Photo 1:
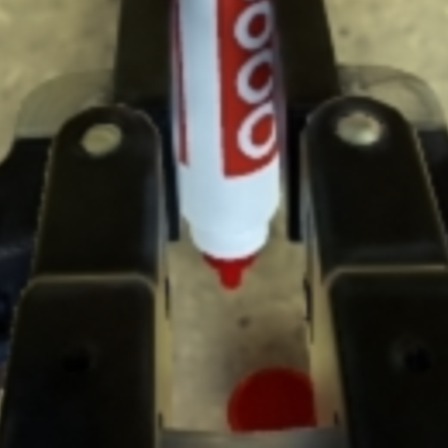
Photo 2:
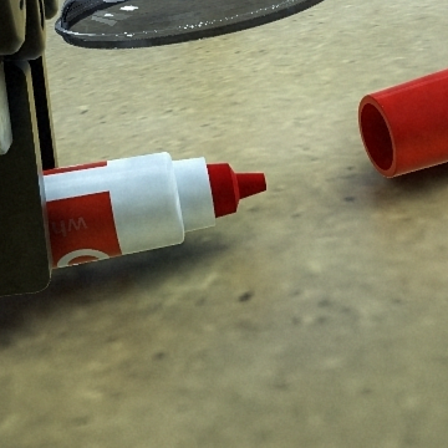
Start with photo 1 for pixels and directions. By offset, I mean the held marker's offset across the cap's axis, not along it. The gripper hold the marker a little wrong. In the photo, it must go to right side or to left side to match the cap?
Right side
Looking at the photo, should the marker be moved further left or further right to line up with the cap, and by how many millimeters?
Further right, 3.0 mm
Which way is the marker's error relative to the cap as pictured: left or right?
Left
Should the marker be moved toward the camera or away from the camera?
toward the camera
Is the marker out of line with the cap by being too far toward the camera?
No
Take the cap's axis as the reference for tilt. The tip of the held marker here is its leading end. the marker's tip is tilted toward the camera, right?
no
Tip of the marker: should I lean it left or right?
Right.
